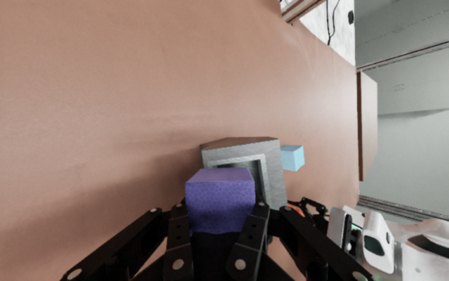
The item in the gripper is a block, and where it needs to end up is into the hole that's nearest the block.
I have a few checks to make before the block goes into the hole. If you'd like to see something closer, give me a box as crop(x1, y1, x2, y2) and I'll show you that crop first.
crop(170, 120, 310, 260)
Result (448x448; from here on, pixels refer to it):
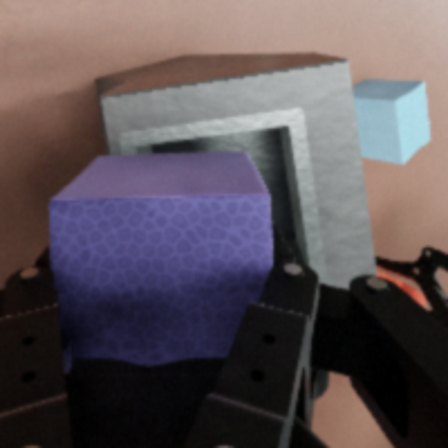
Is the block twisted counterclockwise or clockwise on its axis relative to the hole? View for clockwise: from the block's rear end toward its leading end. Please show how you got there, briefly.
Across its leading end, its midline runs from [99, 231] to [249, 227]
Matched to the hole, that would run from [100, 239] to [248, 219]
So it's rolled about 6° clockwise
Final answer: Clockwise
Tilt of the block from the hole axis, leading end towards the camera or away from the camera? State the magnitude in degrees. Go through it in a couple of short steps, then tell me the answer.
If it were straight, the block would be seen about 25° from end-on
It's seen about 20° from end-on
Its rear end leans 25 - 20 = 5° towards the camera, so its leading end points away from the camera
Final answer: 5 degrees away
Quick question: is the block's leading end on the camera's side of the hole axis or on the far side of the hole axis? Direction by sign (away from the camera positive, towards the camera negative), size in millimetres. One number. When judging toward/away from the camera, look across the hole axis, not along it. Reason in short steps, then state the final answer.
Leading end at [174, 229], hole at [222, 212]
Gap along the axis ≈ 4.4 mm
Pushed straight in, it lands at [175, 224]
Its miss has a component of 18.7 px away from the camera
Scale that way ≈ 2.38 px/mm
Offset = 18.7 / 2.38 = 7.9 mm
Final answer: 7.9
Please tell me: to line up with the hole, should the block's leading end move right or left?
Right
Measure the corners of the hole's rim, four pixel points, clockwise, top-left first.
[135, 146], [289, 125], [311, 279], [159, 294]
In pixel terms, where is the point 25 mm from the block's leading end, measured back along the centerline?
[170, 255]
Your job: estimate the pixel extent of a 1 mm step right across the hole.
2.5
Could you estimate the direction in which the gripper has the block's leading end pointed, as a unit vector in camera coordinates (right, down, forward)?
[0.05, 0.02, 1.00]
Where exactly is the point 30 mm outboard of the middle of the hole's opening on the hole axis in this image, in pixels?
[224, 248]
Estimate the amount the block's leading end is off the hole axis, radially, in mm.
20.4
